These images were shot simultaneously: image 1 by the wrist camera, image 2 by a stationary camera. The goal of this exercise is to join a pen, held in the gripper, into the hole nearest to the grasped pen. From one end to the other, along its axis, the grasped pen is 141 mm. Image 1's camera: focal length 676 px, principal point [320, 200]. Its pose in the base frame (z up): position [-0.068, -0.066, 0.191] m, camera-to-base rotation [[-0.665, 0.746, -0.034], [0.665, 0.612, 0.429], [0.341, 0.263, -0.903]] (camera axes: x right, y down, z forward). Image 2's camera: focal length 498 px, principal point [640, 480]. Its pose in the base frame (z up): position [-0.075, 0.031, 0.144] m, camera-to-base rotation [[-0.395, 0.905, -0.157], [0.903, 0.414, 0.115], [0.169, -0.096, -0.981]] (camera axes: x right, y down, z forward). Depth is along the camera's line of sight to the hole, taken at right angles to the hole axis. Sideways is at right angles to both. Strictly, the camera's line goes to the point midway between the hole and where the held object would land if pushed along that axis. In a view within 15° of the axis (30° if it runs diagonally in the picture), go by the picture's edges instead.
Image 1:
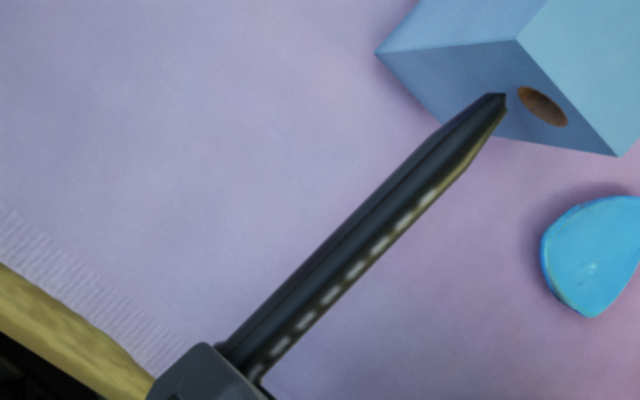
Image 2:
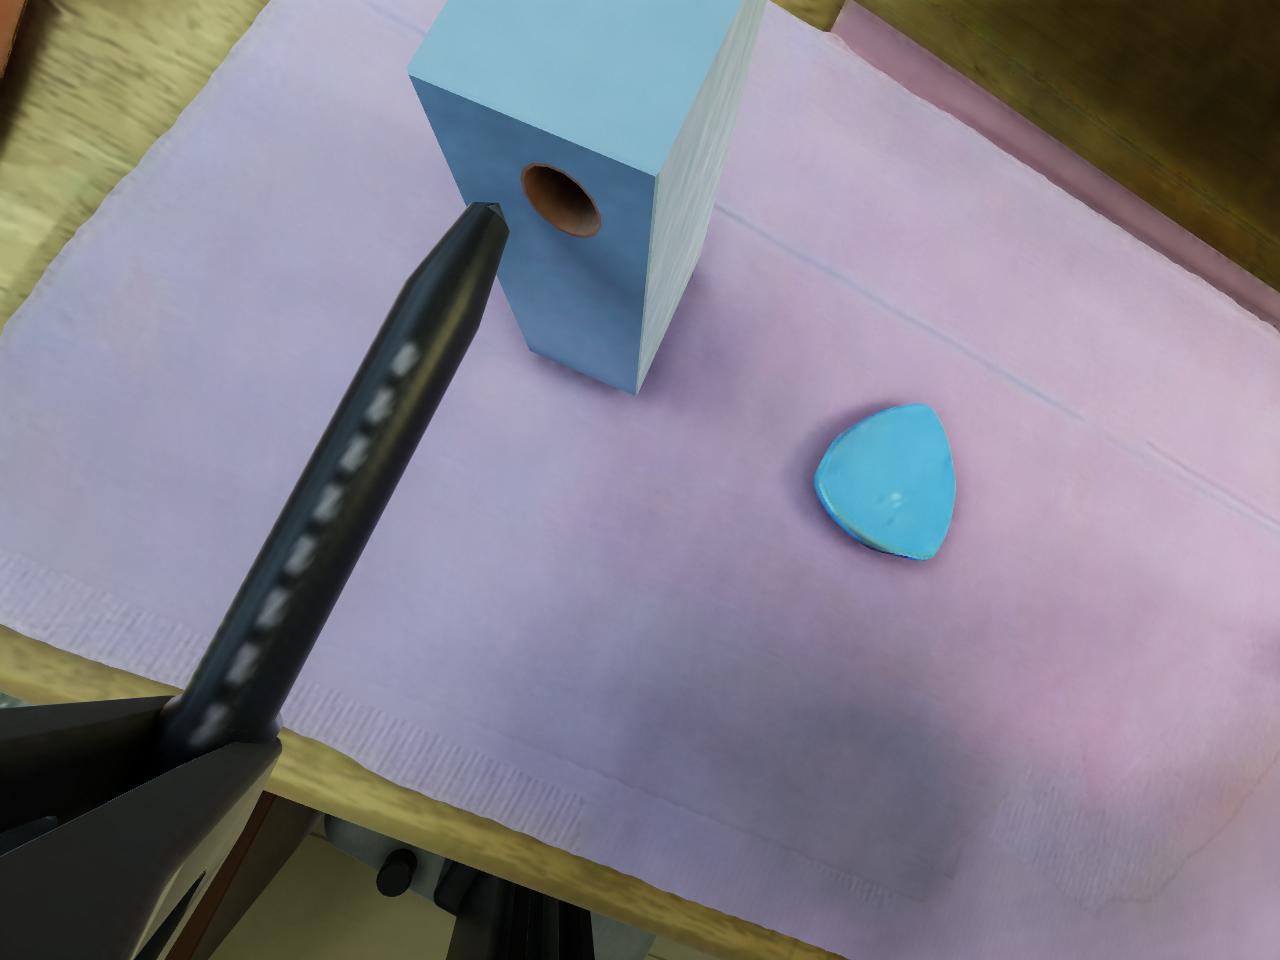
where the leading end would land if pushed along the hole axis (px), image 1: [517, 79]
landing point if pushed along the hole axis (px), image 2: [509, 182]
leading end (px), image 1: [505, 92]
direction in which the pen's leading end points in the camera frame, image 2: [0.43, -0.90, 0.10]
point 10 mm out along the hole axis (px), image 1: [510, 142]
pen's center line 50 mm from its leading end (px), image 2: [328, 520]

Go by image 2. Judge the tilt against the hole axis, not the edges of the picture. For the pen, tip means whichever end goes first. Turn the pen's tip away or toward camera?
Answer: away

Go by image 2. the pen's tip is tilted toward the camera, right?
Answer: yes
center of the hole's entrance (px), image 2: [561, 203]
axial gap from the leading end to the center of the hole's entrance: 4 mm
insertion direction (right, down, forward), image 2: [0.40, -0.91, 0.16]

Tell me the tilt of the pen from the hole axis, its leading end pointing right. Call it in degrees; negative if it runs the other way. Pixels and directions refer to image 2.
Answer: 0
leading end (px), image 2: [498, 202]
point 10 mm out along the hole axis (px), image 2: [531, 261]
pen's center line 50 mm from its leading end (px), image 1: [333, 268]
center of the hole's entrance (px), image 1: [542, 106]
